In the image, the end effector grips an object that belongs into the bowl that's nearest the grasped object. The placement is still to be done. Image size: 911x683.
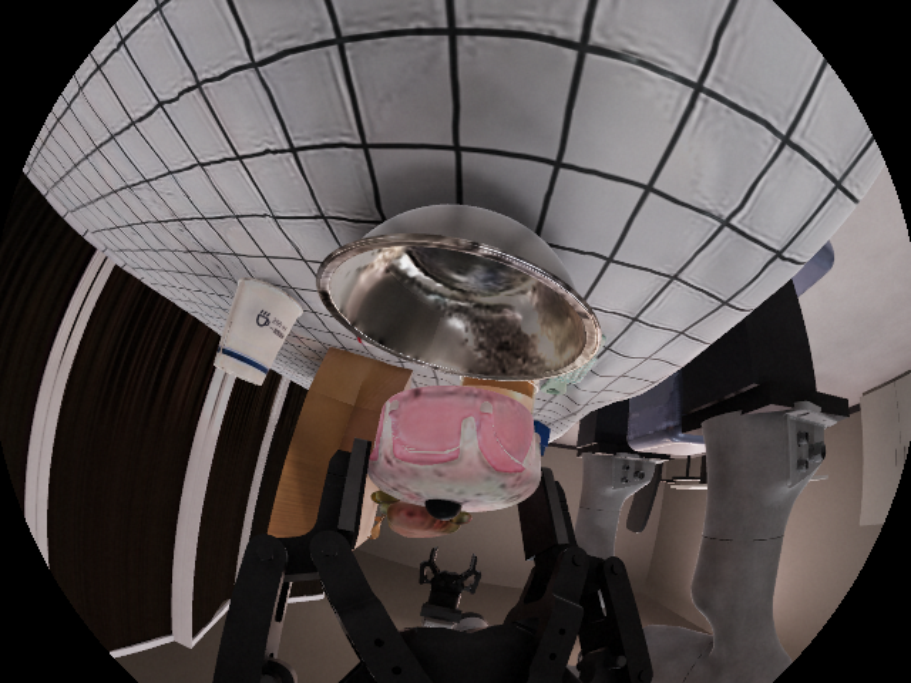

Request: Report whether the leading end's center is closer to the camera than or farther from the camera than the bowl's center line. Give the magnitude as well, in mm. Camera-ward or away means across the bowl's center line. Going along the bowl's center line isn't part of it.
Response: 1.7 mm farther

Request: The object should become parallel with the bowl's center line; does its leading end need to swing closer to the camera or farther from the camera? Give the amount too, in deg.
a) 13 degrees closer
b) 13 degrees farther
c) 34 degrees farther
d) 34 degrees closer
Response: a

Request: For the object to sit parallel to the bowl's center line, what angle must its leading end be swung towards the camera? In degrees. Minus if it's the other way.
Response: 13
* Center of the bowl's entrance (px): [452, 334]
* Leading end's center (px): [460, 416]
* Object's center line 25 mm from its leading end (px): [455, 472]
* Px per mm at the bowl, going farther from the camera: 0.8
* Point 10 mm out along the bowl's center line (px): [447, 353]
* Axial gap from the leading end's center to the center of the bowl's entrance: 36.6 mm
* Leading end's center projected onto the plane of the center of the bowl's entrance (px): [476, 341]
